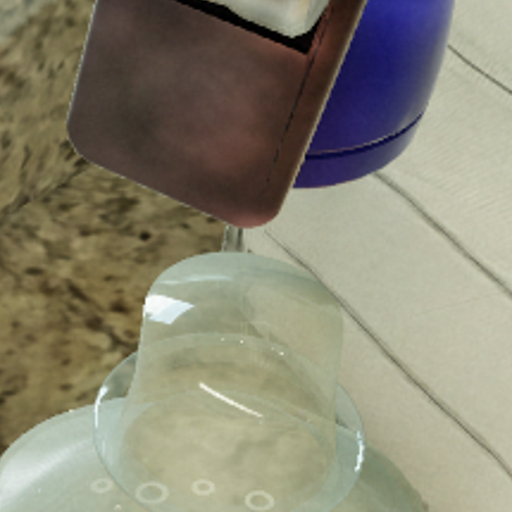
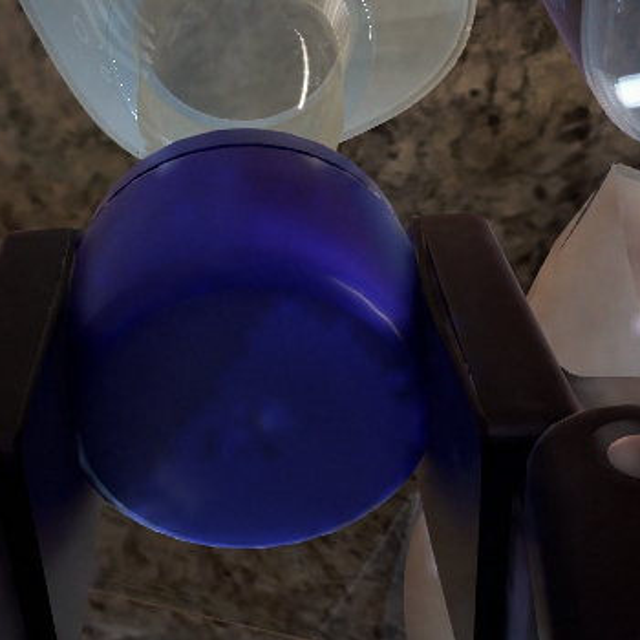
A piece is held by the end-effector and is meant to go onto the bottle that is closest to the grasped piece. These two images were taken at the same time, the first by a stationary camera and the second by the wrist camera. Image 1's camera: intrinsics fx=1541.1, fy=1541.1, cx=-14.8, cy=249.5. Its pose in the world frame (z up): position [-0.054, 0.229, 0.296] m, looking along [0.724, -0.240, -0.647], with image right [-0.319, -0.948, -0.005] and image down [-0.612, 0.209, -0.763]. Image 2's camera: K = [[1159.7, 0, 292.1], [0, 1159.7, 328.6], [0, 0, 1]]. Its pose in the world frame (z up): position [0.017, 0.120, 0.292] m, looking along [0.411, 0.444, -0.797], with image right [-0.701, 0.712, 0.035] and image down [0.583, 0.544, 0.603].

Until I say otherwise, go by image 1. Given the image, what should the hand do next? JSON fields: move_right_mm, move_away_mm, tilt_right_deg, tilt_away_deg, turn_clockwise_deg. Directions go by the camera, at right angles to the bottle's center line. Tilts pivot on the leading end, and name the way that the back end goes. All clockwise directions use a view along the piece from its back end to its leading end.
{"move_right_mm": -0.4, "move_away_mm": 0.5, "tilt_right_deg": 0, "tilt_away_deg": 1, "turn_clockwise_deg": 0}
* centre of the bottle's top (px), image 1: (242, 316)
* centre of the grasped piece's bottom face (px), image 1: (276, 106)
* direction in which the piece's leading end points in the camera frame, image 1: [0.01, 0.75, 0.66]
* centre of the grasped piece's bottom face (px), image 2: (245, 266)
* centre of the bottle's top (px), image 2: (241, 119)
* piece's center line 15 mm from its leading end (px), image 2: (248, 371)
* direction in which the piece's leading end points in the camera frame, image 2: [-0.05, -0.60, 0.80]
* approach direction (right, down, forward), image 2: [-0.03, -0.60, 0.80]
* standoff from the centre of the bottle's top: 30 mm
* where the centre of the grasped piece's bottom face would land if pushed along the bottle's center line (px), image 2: (244, 115)
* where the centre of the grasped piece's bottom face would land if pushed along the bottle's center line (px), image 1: (245, 319)
